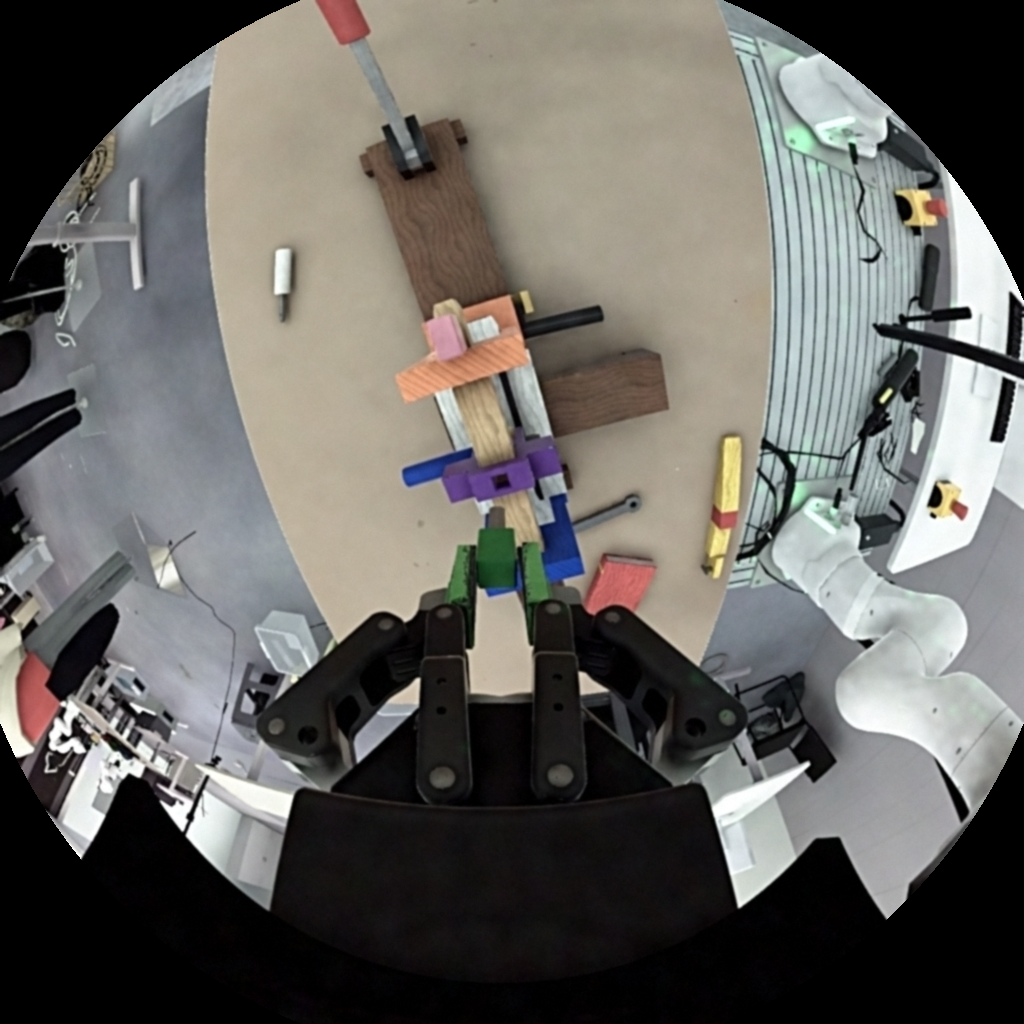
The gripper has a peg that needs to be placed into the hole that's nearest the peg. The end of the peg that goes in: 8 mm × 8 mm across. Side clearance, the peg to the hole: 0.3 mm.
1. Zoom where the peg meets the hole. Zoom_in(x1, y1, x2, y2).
zoom_in(440, 450, 540, 550)
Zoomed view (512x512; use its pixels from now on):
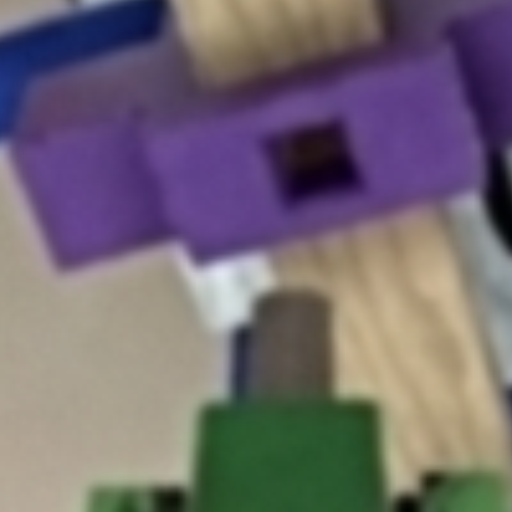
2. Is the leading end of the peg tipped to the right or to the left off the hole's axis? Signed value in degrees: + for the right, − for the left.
0
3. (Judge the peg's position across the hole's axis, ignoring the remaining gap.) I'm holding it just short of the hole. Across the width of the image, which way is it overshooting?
To the left.
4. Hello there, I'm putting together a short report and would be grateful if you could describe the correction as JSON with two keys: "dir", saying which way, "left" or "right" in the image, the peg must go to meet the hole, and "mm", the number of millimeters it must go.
{"dir": "right", "mm": 2.1}
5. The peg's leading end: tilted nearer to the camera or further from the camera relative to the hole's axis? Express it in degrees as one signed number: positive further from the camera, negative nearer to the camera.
0
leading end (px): (293, 309)
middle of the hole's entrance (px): (315, 163)
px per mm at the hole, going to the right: 8.8
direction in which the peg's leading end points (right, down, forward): [-0.03, -0.50, 0.87]
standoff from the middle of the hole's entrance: 33.4 mm
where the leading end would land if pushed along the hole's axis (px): (296, 163)
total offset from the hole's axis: 2.1 mm
